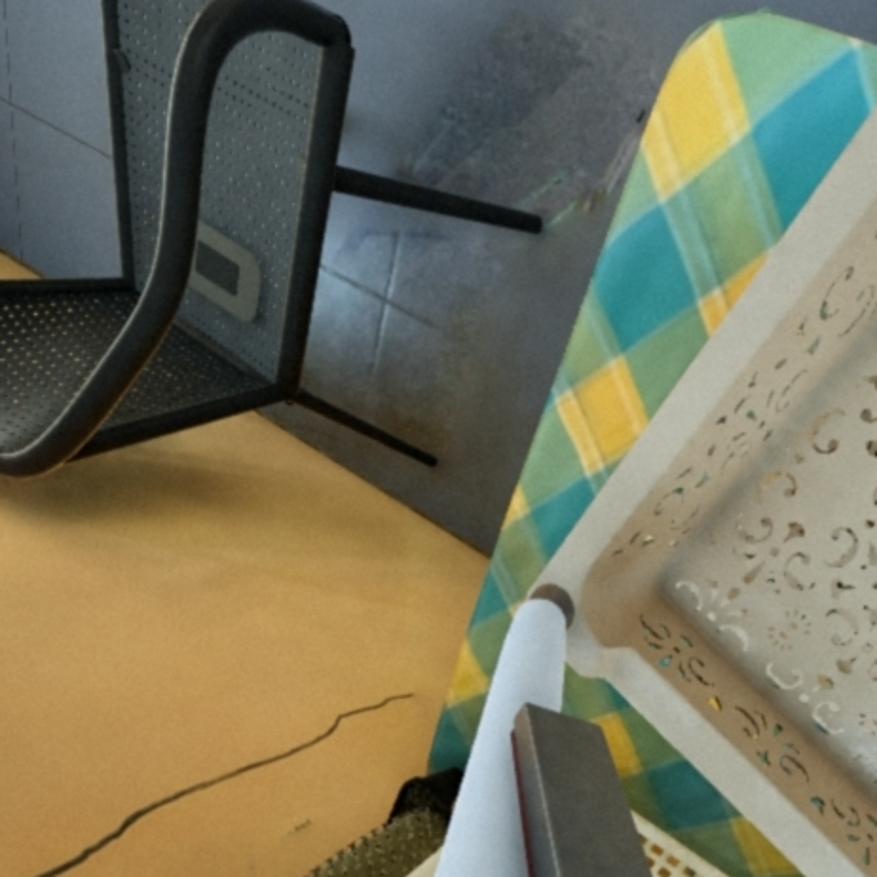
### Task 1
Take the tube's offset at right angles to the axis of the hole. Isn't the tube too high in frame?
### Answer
No

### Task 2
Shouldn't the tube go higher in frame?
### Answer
Yes

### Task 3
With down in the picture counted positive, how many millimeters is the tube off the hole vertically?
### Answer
2.1 mm

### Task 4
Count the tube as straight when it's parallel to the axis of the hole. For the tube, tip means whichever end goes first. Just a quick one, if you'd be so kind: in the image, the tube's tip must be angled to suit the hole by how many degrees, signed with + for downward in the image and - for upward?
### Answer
+23°

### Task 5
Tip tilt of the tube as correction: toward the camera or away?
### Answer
As correction, the tip should be tilted 16° toward the camera.

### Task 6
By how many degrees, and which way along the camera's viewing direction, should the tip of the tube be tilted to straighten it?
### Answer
16° toward the camera

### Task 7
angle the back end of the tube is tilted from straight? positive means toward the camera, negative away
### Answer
+16°
